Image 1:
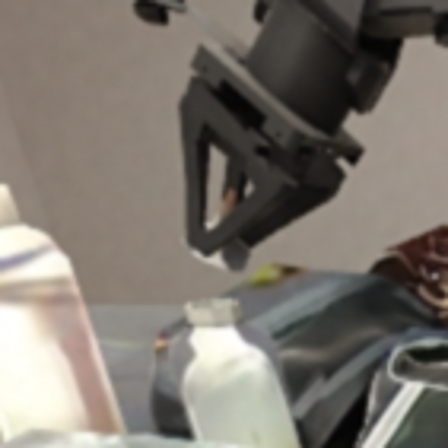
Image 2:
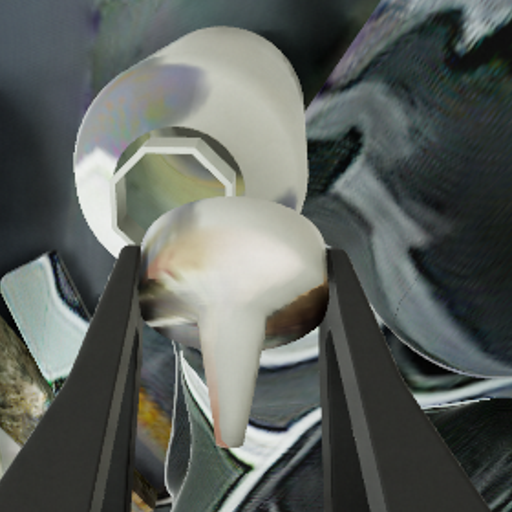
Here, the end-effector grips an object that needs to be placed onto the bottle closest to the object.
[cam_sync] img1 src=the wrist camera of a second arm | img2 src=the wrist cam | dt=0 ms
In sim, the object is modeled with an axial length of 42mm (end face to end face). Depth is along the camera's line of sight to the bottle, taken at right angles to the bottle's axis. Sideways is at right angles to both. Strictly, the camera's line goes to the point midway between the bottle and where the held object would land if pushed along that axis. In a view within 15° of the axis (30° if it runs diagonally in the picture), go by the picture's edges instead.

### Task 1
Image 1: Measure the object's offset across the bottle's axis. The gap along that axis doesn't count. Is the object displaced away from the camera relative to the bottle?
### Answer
Yes
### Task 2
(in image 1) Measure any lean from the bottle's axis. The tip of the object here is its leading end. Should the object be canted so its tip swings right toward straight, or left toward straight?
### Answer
Right
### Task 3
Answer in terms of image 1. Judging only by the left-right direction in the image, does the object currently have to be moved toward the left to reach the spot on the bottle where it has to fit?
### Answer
Yes
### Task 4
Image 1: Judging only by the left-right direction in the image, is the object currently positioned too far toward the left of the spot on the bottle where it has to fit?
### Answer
No
